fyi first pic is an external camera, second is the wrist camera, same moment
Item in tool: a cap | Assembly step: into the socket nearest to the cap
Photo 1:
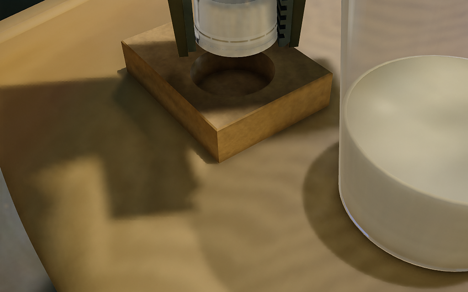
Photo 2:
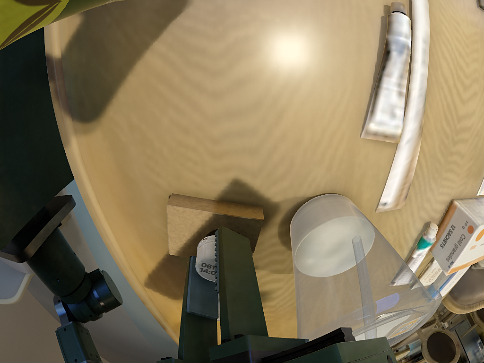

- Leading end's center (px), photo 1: (236, 34)
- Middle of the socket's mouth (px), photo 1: (232, 70)
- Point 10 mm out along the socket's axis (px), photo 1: (231, 48)
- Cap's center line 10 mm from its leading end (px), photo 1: (235, 10)
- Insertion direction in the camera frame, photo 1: [0.03, 0.72, 0.69]
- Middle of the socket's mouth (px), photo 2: (224, 244)
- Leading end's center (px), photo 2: (219, 250)
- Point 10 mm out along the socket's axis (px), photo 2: (223, 253)
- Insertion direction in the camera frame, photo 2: [0.01, -0.48, 0.88]
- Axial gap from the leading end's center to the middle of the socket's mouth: 11.9 mm
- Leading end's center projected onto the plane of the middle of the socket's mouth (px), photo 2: (220, 239)
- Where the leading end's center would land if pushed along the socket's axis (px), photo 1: (236, 60)
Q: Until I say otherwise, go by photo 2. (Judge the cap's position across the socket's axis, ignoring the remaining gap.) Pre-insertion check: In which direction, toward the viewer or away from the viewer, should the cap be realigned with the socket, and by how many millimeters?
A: Away from the viewer, 5.0 mm
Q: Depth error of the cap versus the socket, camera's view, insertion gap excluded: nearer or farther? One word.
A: nearer
